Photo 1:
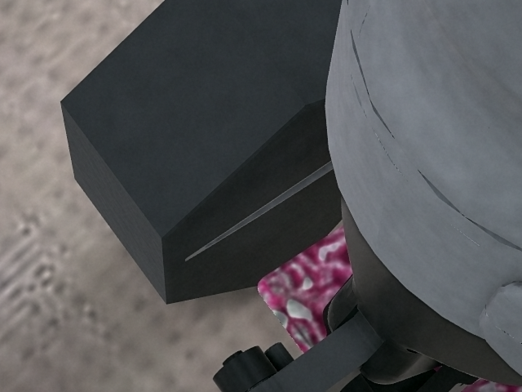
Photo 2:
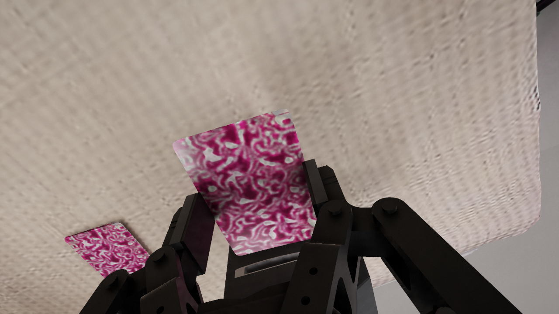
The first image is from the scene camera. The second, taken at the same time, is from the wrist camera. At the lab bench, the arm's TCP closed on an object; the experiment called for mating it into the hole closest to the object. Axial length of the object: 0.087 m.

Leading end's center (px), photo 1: (338,228)
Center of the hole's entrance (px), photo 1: (297,188)
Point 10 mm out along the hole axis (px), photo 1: (318,214)
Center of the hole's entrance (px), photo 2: (289,257)
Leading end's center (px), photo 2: (281,245)
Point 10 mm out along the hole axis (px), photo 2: (285,248)
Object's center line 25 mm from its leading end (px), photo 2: (268,218)
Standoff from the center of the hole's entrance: 17.6 mm
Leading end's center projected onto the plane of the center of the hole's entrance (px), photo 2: (289,262)
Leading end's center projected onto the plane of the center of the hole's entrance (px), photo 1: (300,181)

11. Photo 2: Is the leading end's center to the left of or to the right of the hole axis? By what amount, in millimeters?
1.9 mm left

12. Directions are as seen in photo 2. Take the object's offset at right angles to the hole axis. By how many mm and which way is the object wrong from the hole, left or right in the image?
1.9 mm left

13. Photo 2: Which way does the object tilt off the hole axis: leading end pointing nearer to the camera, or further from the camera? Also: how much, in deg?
0 degrees

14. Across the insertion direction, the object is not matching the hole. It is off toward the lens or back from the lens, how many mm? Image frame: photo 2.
Toward the lens, 3.4 mm.

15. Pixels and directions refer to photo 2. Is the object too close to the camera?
Yes.

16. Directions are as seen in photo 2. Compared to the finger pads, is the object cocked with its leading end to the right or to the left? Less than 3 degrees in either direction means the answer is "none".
none

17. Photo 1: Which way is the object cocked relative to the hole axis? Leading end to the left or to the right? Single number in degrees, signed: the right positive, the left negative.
+1
